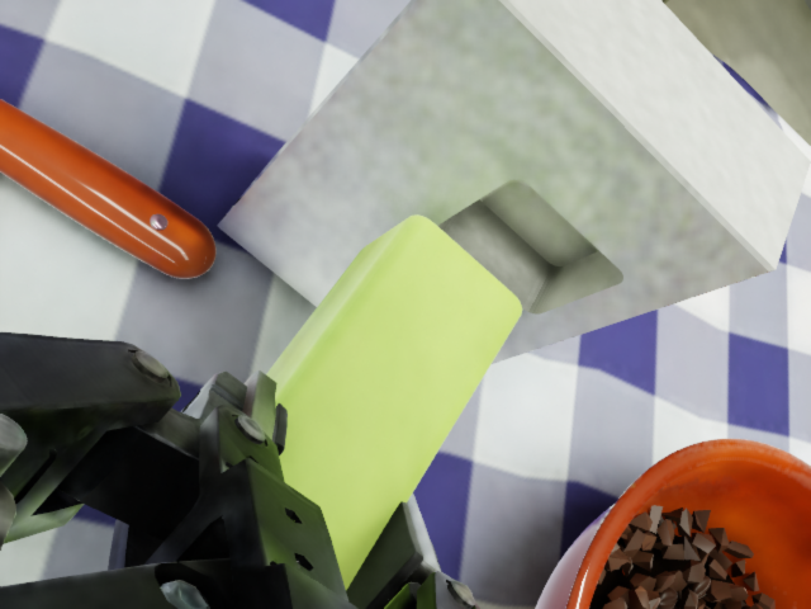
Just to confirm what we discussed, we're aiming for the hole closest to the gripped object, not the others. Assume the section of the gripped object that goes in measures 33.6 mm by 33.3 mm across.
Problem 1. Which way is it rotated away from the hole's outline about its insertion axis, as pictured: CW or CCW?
CCW
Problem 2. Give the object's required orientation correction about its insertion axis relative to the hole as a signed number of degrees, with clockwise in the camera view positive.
2°
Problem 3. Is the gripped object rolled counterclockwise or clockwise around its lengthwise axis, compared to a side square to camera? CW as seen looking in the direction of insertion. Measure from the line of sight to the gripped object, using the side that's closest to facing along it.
Clockwise
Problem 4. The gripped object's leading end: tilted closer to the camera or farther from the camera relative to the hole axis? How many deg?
Closer, 5°
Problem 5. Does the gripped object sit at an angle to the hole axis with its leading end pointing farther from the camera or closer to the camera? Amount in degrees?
Closer, 5°
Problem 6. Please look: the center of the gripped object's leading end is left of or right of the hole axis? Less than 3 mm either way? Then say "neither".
Left
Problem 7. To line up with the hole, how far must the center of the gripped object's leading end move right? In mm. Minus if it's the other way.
+14
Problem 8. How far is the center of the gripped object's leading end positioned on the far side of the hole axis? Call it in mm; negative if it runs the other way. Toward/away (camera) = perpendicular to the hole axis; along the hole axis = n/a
+10
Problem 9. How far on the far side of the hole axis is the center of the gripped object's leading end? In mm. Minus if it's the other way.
+10
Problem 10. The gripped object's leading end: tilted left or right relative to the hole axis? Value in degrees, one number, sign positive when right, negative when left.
+3
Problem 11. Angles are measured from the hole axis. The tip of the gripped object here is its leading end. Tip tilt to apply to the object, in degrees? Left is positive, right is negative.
+3°
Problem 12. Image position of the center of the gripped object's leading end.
(443, 272)
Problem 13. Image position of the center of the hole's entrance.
(526, 252)
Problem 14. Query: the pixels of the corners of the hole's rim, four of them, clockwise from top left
(432, 228), (517, 174), (630, 279), (532, 317)
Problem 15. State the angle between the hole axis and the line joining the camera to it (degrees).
53°
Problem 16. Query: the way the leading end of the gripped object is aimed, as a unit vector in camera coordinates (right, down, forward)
[0.52, -0.75, 0.41]
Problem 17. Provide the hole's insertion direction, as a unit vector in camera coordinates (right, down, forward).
[0.46, -0.74, 0.49]
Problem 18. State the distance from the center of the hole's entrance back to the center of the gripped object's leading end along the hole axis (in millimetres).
10 mm
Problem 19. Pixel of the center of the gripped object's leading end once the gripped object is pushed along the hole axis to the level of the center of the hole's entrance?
(460, 244)
